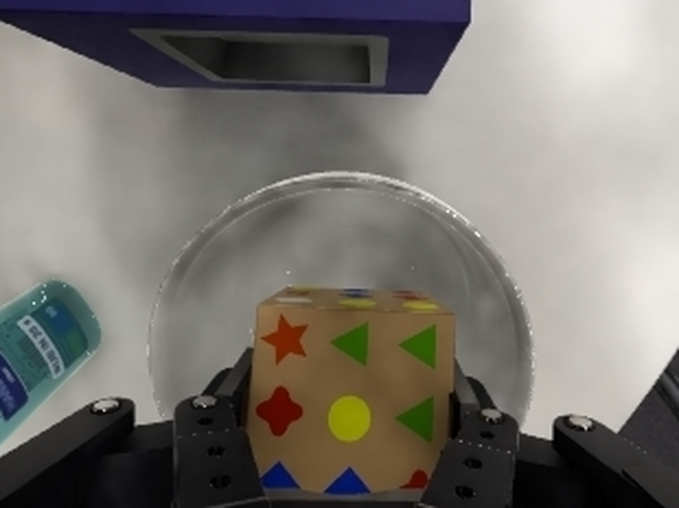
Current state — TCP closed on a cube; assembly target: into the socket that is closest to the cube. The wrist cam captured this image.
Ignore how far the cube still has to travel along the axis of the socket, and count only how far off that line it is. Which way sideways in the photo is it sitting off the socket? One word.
right
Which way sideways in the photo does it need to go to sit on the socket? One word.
left
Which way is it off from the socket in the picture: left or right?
Right
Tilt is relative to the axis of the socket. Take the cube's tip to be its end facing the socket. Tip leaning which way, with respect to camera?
Away from the camera.
